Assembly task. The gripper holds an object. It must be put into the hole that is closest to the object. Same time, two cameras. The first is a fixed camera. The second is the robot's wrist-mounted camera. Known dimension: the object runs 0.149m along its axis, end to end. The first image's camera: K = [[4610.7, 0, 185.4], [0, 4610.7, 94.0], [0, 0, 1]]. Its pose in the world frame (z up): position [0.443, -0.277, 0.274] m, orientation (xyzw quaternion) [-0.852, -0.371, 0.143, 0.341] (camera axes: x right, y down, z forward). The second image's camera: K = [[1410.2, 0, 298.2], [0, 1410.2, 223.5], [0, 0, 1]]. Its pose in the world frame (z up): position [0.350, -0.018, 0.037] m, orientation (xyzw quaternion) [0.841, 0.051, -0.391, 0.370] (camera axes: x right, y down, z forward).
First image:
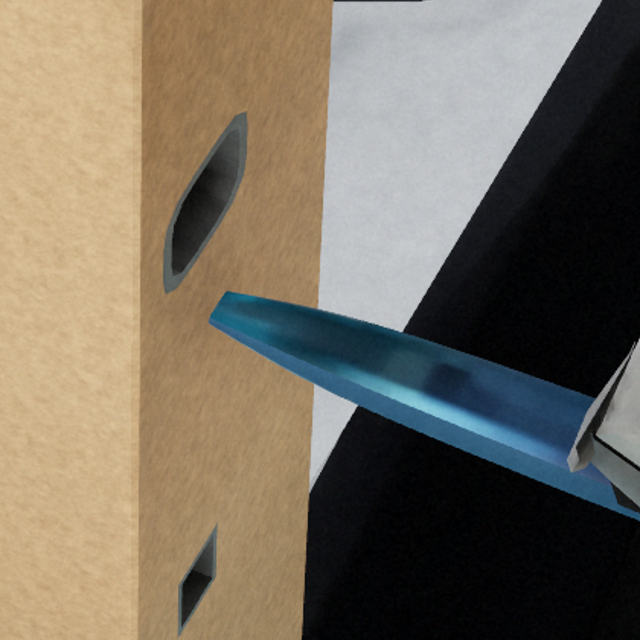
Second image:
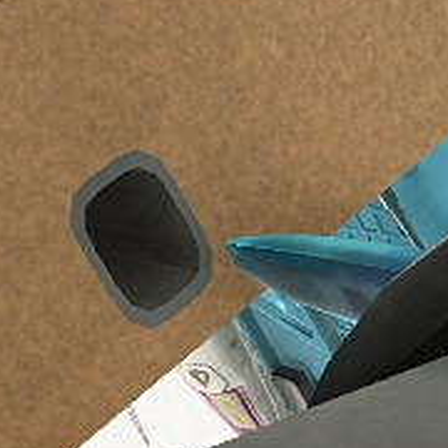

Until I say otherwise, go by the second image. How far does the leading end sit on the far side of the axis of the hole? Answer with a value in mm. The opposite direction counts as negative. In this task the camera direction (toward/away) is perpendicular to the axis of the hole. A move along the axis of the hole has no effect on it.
7.7
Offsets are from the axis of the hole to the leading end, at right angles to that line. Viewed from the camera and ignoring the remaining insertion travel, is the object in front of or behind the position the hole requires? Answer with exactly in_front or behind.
behind
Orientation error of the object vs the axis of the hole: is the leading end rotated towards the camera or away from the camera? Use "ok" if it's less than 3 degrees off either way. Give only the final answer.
ok
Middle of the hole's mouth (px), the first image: (205, 202)
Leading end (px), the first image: (218, 307)
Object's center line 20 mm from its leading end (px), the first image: (441, 392)
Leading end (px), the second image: (237, 255)
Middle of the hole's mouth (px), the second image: (144, 239)
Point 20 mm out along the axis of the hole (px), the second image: (265, 266)
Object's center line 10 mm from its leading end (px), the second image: (299, 269)
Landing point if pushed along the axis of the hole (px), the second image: (215, 250)
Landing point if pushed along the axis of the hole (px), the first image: (176, 291)
